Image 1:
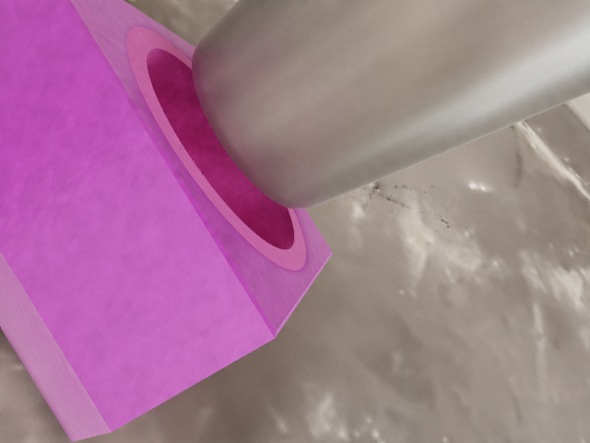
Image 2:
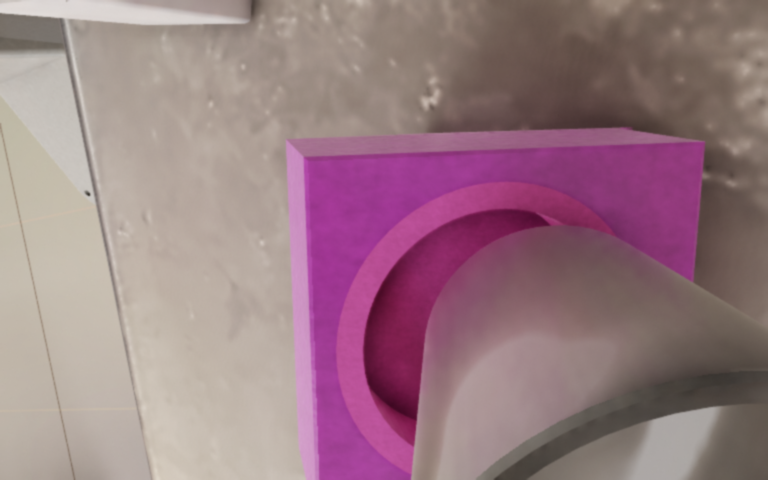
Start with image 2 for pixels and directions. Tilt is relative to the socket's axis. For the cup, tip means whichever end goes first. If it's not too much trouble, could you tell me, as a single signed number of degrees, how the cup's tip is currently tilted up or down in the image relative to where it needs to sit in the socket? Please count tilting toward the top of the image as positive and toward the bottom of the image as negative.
+4°
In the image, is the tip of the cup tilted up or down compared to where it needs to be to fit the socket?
up
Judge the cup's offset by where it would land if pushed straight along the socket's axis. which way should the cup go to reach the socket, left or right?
left
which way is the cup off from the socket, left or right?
right
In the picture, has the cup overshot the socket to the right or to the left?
It has overshot to the right.
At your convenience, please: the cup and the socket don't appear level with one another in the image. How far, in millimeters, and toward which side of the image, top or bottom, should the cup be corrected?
Toward the bottom, 3 mm
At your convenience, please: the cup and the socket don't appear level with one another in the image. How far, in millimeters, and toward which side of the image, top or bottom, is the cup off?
Toward the top, 3 mm
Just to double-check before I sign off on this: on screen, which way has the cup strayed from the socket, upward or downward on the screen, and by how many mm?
Upward, 3 mm
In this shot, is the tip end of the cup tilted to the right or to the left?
It's tilted to the right.
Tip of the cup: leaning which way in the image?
Right
